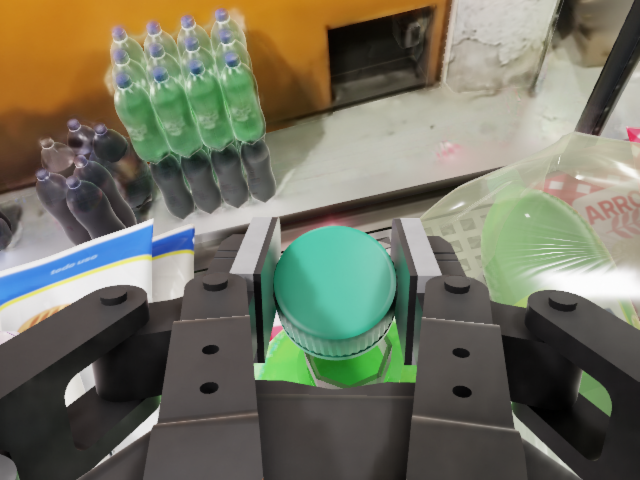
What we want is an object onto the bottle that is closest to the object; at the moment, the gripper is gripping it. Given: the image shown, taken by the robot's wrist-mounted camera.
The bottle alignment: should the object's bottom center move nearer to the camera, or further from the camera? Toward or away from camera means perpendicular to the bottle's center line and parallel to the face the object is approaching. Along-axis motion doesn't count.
Nearer

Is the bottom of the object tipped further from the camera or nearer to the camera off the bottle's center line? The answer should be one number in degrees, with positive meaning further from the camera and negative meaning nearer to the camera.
6.4

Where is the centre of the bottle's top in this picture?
[347, 346]

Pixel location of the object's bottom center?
[336, 302]

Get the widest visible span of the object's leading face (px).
118

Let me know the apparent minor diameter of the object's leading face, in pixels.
111

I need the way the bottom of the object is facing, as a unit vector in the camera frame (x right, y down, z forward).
[0.05, 0.44, 0.90]

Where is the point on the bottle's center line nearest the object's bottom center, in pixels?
[345, 315]

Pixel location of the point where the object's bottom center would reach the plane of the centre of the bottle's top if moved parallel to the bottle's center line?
[339, 334]
